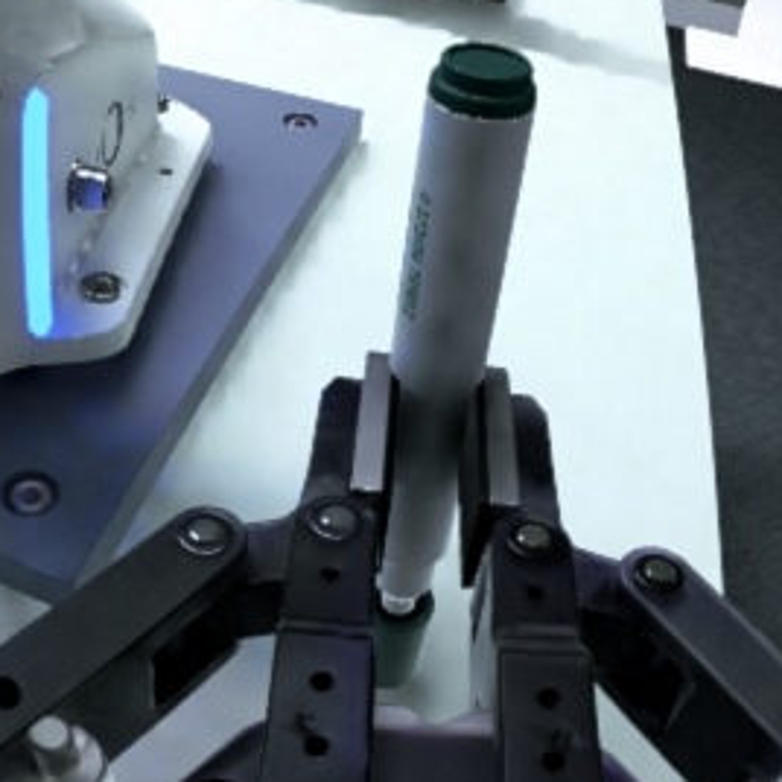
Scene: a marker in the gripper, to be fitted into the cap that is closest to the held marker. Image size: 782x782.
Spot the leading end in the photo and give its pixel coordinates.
(396, 611)

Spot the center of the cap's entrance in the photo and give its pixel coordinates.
(399, 599)

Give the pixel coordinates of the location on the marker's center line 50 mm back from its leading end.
(419, 476)

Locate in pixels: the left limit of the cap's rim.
(370, 593)

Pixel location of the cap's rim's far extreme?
(403, 577)

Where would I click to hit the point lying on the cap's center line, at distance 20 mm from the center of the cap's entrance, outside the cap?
(408, 551)

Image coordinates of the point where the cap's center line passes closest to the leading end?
(400, 591)

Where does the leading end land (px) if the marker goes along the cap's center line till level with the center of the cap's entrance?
(395, 619)

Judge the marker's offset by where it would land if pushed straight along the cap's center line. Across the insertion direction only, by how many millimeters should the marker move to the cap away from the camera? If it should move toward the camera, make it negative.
+6.1 mm

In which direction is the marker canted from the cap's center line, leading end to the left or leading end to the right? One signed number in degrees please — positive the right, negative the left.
1
